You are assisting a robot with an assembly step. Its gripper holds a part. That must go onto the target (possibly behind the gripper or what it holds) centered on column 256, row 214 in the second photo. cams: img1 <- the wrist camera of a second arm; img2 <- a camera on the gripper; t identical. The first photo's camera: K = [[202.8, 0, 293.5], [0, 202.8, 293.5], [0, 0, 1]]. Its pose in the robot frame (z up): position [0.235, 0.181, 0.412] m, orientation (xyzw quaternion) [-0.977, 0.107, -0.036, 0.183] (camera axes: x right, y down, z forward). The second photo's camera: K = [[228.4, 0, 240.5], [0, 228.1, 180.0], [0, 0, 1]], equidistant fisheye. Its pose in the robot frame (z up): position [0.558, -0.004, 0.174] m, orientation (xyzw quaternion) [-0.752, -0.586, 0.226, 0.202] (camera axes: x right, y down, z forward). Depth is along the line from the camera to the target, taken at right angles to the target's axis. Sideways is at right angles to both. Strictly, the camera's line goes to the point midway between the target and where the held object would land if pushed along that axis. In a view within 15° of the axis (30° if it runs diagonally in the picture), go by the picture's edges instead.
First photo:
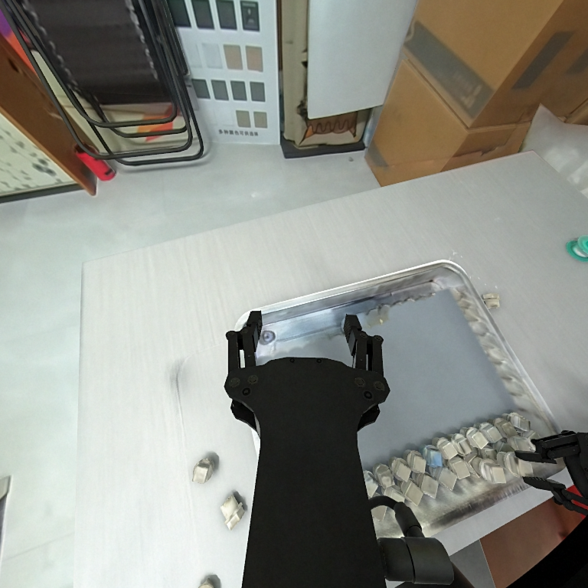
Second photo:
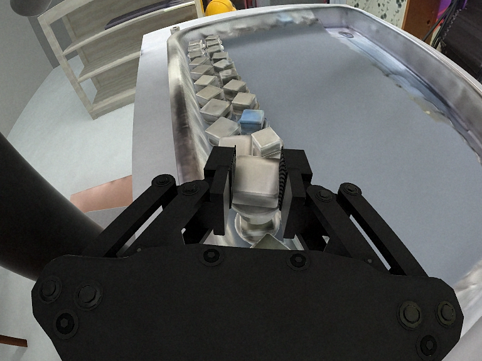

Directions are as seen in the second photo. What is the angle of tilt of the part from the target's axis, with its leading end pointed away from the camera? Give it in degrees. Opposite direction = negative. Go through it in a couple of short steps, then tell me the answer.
Leading end at (257, 207)
20 mm back along its center line: (256, 185)
If it were straight, that would be at (255, 185)
The difference has a component of 0.1 px further from the camera
At about 1.96 px/mm, that's 0.1 / 1.96 = 0.1 mm
Its tail end leans asin(0.1 / 20) = 0° that way
So: 0
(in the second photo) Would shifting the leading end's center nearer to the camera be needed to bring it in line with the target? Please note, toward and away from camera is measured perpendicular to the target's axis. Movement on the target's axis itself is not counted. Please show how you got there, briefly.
The second photo: leading end at (257, 207), target at (256, 214)
The first photo: leading end at (503, 459), target at (493, 457)
Let g be the gap along the axis, d the offset away from the second photo's camera, and s the offset to the right in the second photo
s ≈ 0.9 mm
In the second photo it looks 3.5 mm out along the axis: 0.44 g + 0.9 d - 0.01 s = 3.5
In the first photo it looks 9.6 mm out along the axis: 0.67 g - 0.68 d - 0.3 s = 9.6
Solving: g = 12.5 mm, d = -2.2 mm
So: no
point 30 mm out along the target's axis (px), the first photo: (515, 466)
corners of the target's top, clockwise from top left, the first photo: (485, 450), (496, 449), (502, 464), (490, 465)
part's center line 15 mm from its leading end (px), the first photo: (514, 463)
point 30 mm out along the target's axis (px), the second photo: (253, 184)
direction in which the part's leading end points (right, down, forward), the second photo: [0.07, 0.57, 0.82]
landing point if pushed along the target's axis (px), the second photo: (258, 218)
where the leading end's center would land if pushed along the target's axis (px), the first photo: (494, 456)
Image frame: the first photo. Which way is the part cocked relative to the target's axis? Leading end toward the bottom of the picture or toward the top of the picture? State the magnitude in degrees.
1 degree down
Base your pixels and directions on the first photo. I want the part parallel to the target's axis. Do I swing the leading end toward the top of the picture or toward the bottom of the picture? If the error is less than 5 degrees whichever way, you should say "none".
none
